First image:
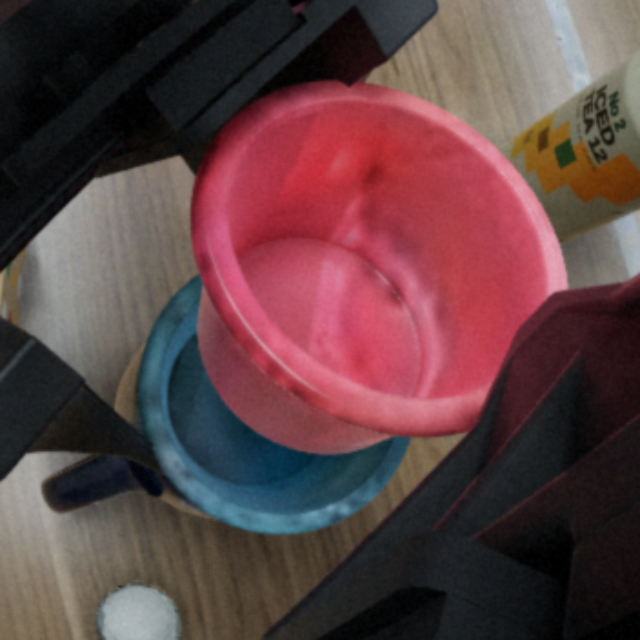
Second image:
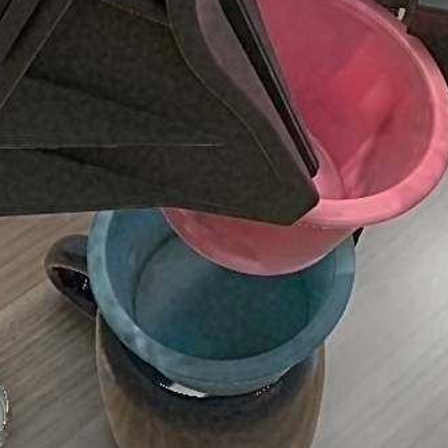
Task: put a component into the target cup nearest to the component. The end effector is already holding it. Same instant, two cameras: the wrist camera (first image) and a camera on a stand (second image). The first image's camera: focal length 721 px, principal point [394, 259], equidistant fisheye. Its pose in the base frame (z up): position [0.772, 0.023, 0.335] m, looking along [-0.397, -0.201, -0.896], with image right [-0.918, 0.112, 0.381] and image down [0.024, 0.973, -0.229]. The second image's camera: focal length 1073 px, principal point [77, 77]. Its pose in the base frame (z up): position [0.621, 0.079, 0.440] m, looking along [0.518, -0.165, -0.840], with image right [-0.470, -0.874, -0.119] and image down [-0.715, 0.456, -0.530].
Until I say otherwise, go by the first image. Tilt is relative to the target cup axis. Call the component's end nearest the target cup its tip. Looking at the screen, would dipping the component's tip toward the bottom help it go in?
No
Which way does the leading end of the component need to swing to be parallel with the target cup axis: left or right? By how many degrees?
right, 3°
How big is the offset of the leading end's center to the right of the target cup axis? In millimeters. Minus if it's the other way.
-1.1
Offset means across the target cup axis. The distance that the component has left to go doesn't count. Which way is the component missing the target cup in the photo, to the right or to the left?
It's missing it to the left.
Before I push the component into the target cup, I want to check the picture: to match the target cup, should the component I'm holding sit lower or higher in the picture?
lower
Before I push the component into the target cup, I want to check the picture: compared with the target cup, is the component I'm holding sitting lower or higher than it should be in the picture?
higher
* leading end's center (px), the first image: [314, 340]
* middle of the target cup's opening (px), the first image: [285, 390]
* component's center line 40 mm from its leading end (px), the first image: [386, 249]
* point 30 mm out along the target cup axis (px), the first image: [317, 383]
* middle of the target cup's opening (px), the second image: [218, 248]
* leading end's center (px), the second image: [248, 184]
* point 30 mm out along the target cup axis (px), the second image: [217, 202]
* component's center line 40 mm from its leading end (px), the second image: [299, 99]
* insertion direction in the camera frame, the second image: [0.12, 0.53, 0.84]
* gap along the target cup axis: 30.9 mm
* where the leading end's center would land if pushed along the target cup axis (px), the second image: [247, 232]
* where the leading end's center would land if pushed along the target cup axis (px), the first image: [281, 354]
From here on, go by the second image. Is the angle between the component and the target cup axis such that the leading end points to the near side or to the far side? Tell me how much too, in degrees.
near side, 5°
